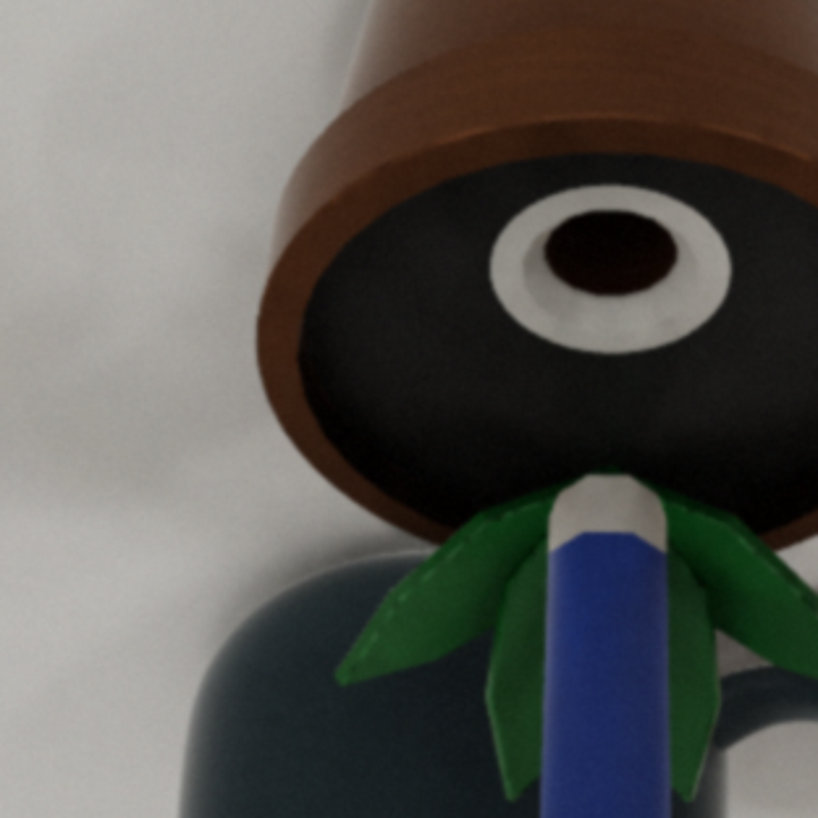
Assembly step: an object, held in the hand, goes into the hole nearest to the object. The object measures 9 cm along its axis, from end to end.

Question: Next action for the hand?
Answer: Swing the object's tail end 3° away from the camera, pivoting on its leading end. Shift the object 0.50 cm toward the camera. Then guide it straight in.

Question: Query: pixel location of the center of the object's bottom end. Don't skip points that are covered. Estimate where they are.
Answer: [607, 504]

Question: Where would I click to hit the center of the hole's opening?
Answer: [610, 273]

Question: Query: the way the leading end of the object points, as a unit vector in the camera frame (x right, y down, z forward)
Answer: [0.01, -0.82, 0.57]

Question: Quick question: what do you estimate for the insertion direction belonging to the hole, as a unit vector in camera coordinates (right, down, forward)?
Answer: [0.02, -0.85, 0.52]

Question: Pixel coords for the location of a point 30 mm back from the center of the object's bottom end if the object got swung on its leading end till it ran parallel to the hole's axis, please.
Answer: [601, 813]

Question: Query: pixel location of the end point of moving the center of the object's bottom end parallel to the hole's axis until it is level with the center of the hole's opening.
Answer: [611, 310]

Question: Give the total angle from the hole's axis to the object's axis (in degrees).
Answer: 3°

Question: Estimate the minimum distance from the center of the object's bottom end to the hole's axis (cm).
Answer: 0.50 cm
